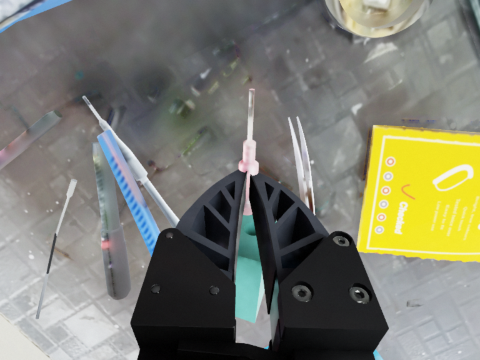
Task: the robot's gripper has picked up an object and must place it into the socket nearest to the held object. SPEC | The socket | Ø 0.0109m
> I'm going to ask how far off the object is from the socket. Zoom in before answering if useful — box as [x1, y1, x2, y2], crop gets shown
[180, 150, 290, 260]
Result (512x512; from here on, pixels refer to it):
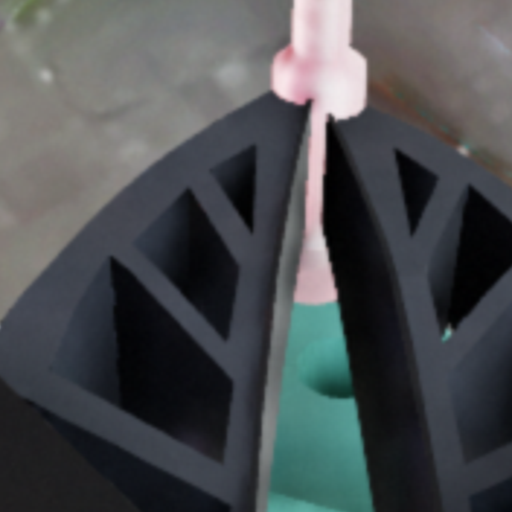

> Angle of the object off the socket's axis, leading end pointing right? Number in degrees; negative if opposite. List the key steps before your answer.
Leading end at [310, 276]
30 mm back along its center line: [320, 54]
If it were straight, that would be at [327, 56]
The difference has a component of 7.3 px left
At about 9.5 px/mm, that's 7.3 / 9.5 = 0.8 mm
Its back end leans asin(0.8 / 30) = 2° that way, so its leading end points right
Answer: 2

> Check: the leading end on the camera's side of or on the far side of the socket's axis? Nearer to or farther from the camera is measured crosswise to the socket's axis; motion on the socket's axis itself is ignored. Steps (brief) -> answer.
Leading end at [310, 276], socket at [338, 367]
Gap along the axis ≈ 17.3 mm
Pushed straight in, it lands at [302, 382]
Its miss has a component of 18.7 px towards the camera
Scale that way ≈ 5.6 px/mm
Offset = 18.7 / 5.6 = 3.3 mm
Answer: Camera's side

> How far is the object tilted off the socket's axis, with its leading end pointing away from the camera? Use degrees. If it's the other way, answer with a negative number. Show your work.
Leading end at [310, 276]
30 mm back along its center line: [320, 54]
If it were straight, that would be at [327, 56]
The difference has a component of 1.7 px away from the camera
At about 4.84 px/mm, that's 1.7 / 4.84 = 0.4 mm
Its back end leans asin(0.4 / 30) = 1° that way, so its leading end points towards the camera
Answer: -1
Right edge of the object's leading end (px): [353, 279]
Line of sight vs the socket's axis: 46°
